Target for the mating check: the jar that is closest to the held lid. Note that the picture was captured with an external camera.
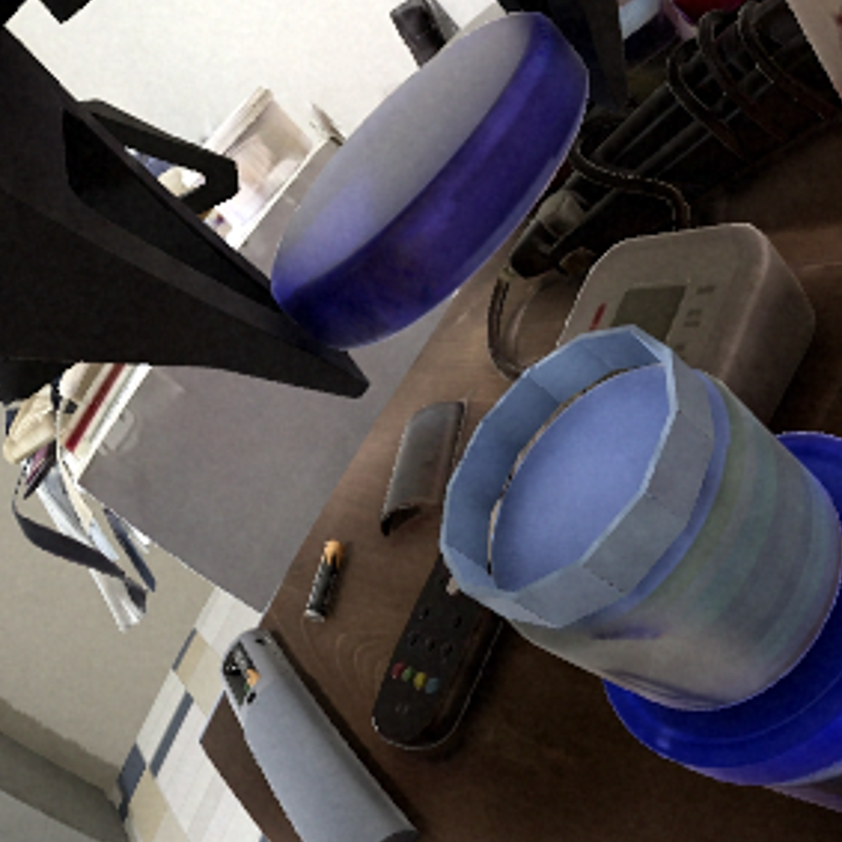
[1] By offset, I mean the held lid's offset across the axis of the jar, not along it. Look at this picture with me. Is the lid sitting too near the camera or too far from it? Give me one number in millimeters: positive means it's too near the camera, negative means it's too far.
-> -8.6 mm

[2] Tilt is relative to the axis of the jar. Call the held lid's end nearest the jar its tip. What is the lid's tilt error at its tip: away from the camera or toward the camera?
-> The tip is off by 3.7° away from the camera.

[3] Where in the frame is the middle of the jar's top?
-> (548, 453)

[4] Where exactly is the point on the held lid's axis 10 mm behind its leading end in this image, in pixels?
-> (405, 158)

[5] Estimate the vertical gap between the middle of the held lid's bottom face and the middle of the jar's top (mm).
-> 38.1 mm

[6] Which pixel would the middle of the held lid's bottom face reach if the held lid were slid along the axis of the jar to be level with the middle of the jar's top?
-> (601, 351)
